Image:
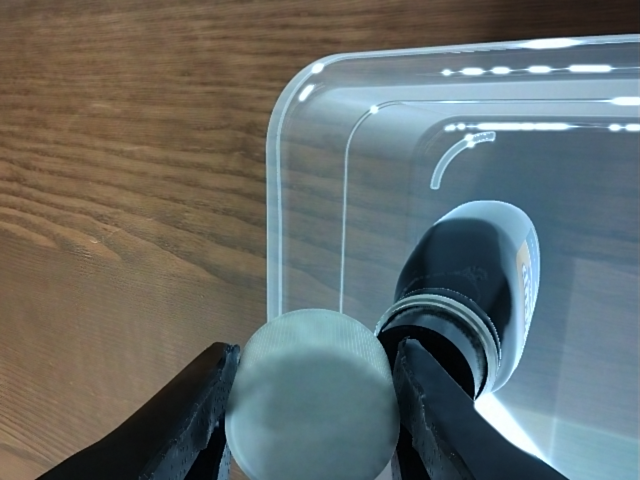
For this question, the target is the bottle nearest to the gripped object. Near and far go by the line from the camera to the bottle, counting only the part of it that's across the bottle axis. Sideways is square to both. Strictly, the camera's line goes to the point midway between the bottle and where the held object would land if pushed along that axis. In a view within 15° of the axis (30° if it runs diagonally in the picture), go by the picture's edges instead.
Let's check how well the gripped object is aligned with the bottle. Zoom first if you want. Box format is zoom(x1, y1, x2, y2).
zoom(150, 100, 530, 480)
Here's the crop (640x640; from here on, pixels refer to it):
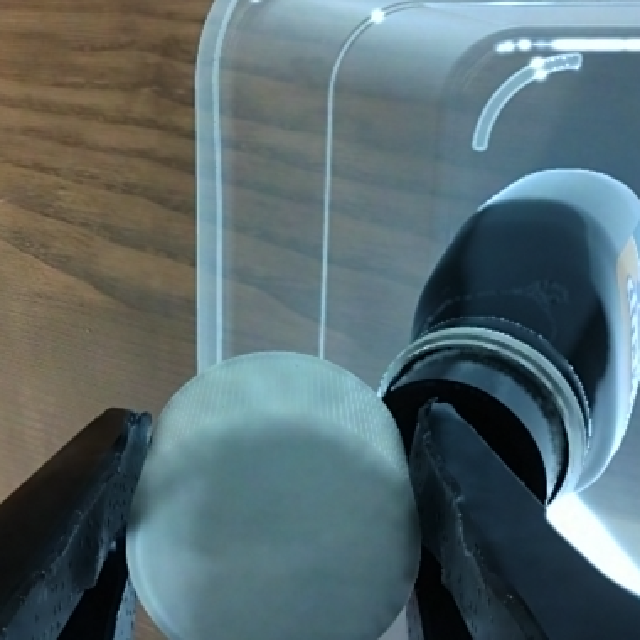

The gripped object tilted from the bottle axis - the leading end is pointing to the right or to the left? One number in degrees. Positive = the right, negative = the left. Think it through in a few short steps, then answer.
Leading end at (276, 472)
10 mm back along its center line: (274, 522)
If it were straight, that would be at (230, 516)
The difference has a component of 38.1 px to the right
At about 9.92 px/mm, that's 38.1 / 9.92 = 3.8 mm
Its back end leans asin(3.8 / 10) = 22° that way, so its leading end points to the left
Answer: -22
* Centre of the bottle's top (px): (447, 472)
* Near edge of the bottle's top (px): (506, 407)
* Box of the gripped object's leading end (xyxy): [146, 351, 405, 586]
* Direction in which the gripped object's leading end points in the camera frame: [0.00, -0.23, 0.97]

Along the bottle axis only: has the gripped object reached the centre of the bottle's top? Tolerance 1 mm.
No
